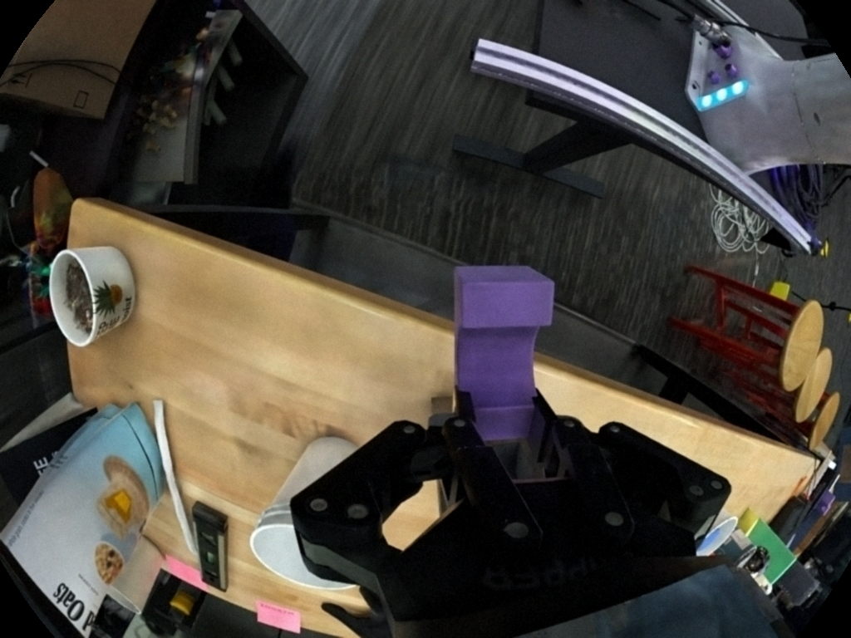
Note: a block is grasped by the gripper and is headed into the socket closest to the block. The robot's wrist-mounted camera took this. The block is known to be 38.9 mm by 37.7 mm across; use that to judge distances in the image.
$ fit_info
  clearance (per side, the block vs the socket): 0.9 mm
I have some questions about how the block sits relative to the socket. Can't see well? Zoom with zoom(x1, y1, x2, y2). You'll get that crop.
zoom(250, 170, 630, 550)
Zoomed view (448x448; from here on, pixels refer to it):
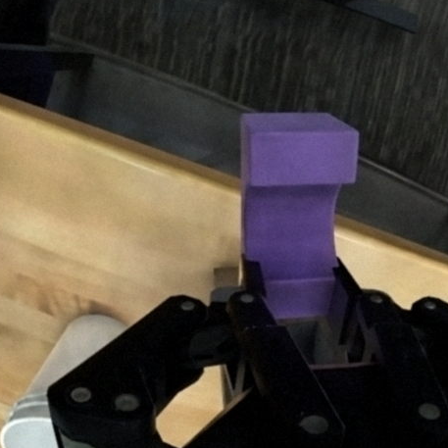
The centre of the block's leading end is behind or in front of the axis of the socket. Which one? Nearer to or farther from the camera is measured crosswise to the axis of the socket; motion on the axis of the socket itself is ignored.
behind
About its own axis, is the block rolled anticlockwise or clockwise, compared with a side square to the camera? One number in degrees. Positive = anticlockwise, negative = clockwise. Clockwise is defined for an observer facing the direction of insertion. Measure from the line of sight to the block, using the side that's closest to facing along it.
+12
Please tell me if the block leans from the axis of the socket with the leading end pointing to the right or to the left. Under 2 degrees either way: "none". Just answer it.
none
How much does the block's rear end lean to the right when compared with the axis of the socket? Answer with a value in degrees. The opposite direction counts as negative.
+1
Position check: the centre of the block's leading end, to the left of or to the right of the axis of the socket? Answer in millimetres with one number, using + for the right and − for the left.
-3.0
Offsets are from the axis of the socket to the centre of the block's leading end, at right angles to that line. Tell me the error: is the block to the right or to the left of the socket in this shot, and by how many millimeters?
To the left, 3.0 millimeters
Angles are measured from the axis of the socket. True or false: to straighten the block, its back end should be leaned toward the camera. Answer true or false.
false
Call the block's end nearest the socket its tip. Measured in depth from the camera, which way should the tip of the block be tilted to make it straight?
Toward the camera
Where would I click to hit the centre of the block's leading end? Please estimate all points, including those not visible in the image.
(285, 292)
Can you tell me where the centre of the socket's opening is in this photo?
(288, 349)
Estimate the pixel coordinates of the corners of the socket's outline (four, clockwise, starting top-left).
(242, 327), (317, 320), (340, 373), (251, 384)
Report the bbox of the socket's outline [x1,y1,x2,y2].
[242, 320, 340, 384]
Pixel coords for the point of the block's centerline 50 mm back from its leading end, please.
(292, 184)
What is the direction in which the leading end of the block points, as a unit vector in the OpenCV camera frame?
[0.03, 0.95, 0.31]
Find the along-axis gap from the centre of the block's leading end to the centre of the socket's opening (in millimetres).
30.1 mm
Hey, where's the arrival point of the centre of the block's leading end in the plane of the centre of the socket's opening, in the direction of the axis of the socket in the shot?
(282, 343)
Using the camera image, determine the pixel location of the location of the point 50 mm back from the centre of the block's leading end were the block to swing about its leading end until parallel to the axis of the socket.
(289, 183)
